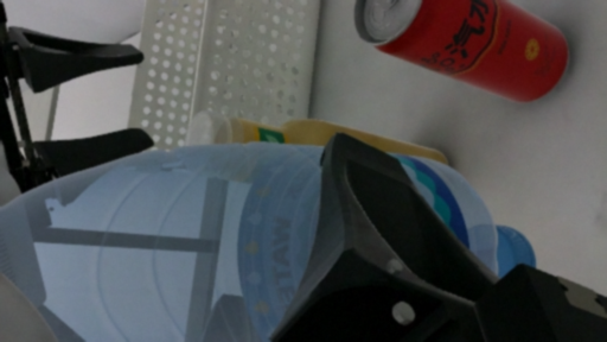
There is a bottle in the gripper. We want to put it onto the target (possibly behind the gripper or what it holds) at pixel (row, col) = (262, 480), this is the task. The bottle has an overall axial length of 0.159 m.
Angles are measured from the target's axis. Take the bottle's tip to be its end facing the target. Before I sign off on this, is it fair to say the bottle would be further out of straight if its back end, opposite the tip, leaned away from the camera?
No
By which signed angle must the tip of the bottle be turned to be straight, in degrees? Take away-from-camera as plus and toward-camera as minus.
-4°
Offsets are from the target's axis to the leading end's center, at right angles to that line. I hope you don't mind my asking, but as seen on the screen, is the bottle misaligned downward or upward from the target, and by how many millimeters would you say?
Upward, 3.6 mm
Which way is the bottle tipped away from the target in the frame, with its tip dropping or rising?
rising
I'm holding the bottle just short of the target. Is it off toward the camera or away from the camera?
It's off toward the camera.
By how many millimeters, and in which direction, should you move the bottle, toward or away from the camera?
2.3 mm away from the camera
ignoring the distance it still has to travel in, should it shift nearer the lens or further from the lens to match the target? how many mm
further from the lens, 2.3 mm
